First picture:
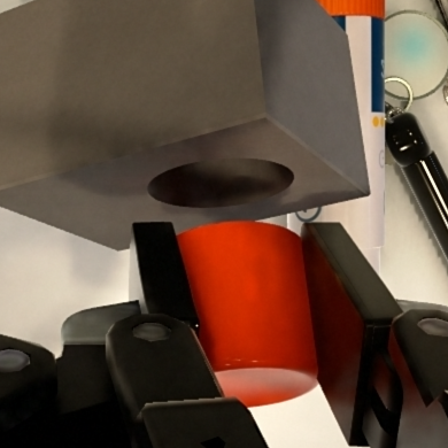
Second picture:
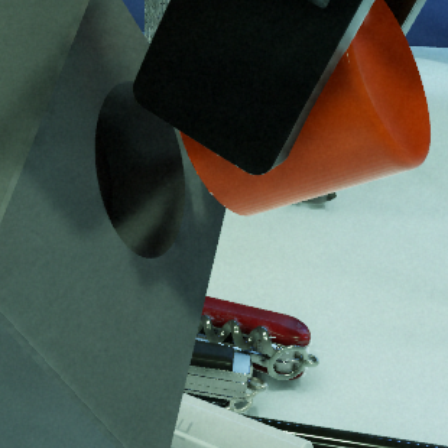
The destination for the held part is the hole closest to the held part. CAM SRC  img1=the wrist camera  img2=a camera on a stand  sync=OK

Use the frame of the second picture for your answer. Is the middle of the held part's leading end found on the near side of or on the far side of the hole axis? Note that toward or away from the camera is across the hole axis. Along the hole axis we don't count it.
Near side
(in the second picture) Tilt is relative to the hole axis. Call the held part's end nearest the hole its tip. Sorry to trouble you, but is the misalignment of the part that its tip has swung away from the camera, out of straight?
Yes
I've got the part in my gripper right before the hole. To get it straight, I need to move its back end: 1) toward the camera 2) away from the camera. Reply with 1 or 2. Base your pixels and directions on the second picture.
2
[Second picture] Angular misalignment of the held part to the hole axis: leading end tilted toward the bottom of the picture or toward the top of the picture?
Down
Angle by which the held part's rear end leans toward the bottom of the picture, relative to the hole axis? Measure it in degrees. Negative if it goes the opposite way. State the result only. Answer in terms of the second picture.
-8
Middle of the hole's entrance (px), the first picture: (220, 184)
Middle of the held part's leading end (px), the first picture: (229, 253)
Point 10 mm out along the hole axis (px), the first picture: (224, 234)
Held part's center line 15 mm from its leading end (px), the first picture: (237, 331)
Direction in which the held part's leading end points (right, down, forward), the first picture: [-0.05, -0.88, 0.48]
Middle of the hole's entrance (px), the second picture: (142, 168)
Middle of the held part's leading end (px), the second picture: (223, 127)
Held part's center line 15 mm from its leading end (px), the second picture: (318, 94)
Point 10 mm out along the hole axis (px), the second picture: (201, 160)
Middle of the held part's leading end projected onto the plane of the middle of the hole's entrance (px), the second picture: (135, 142)
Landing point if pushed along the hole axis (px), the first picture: (222, 176)
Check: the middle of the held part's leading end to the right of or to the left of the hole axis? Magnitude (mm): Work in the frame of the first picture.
0.5 mm right
